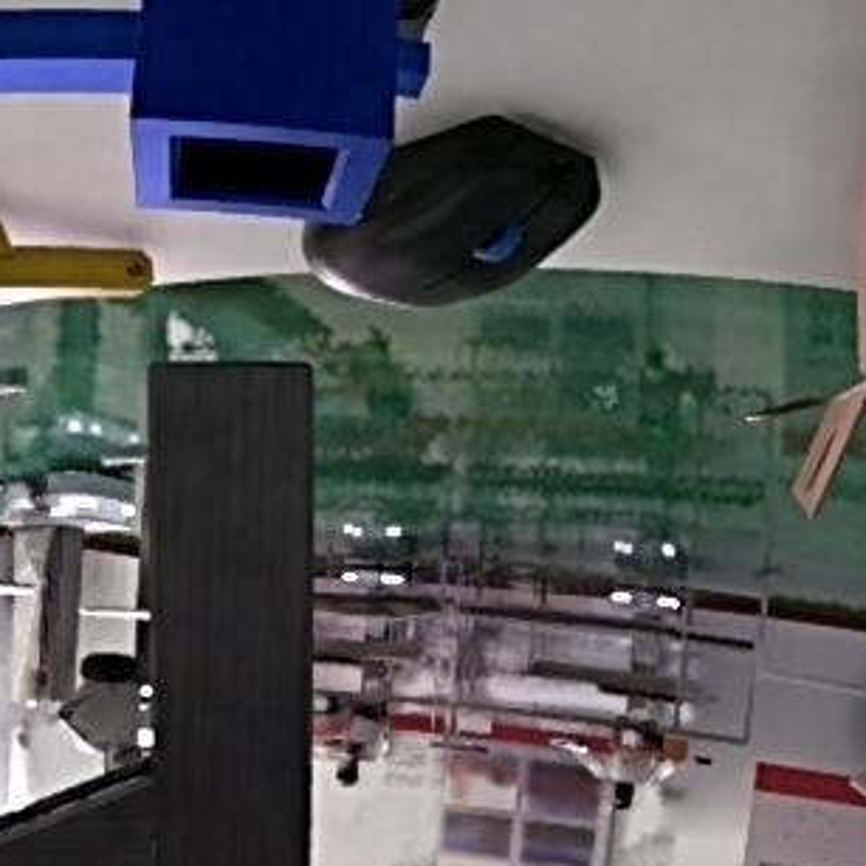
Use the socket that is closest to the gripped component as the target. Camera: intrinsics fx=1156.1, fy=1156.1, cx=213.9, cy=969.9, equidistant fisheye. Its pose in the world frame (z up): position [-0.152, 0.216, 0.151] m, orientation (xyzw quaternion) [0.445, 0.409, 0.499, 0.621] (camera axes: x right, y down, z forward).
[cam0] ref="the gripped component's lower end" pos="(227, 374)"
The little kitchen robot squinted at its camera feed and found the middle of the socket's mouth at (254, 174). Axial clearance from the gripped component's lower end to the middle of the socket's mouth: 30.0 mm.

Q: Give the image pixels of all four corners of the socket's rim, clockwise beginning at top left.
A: (173, 136), (345, 151), (324, 209), (173, 197)

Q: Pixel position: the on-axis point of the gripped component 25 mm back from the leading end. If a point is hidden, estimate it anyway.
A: (228, 562)

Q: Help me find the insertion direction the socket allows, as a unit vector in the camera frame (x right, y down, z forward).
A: [0.06, -0.96, -0.27]

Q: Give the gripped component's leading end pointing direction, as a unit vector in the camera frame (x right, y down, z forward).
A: [0.00, -0.95, -0.33]

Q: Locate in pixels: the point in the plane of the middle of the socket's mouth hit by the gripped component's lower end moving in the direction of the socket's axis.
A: (241, 167)

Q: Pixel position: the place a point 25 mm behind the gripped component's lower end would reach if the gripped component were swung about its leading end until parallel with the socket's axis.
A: (214, 561)

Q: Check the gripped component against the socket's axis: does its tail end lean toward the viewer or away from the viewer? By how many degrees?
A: Away, 3°

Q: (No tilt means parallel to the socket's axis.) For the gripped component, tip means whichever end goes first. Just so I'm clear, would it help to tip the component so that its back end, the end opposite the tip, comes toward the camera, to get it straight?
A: Yes

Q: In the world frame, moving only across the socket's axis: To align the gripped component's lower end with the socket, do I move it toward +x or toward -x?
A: +x

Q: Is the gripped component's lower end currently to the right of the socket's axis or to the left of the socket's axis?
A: Left

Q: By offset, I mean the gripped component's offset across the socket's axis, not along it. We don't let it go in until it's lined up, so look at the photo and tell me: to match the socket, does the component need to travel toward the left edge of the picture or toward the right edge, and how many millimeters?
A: Toward the right edge, 1.7 mm

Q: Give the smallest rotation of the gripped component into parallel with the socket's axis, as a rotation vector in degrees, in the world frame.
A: [3, -4, 0]

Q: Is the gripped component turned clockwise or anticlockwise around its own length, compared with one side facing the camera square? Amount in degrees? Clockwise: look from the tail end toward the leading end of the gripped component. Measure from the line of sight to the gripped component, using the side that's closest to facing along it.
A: Clockwise, 3°

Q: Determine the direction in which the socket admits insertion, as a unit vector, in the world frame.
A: [0.00, 0.00, -1.00]

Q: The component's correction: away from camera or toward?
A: Away from the camera.

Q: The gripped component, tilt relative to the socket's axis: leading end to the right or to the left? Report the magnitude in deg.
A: Left, 4°

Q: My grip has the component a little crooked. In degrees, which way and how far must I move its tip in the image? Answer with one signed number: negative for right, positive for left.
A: -4°

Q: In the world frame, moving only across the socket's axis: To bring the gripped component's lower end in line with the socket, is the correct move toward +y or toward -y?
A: +y
